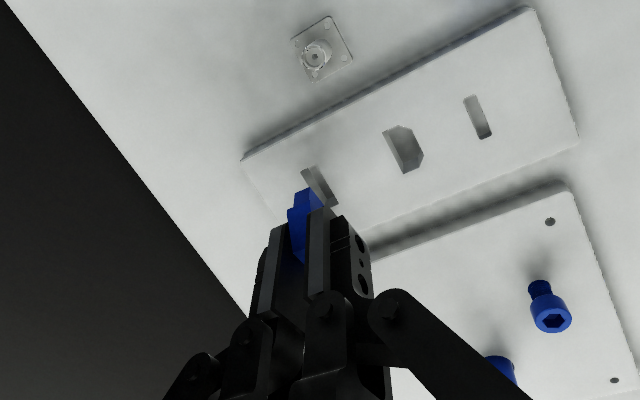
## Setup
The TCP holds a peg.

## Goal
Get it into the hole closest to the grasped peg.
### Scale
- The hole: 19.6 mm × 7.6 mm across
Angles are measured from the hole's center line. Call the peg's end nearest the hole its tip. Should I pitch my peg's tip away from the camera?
Yes.
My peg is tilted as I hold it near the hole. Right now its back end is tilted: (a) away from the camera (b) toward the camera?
a
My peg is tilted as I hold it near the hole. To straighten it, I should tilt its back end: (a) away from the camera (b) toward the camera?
b
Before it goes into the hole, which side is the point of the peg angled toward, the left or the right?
It's angled toward the left.
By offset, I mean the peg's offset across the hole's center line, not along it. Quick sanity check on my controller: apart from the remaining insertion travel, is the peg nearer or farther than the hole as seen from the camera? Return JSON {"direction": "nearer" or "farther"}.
{"direction": "farther"}
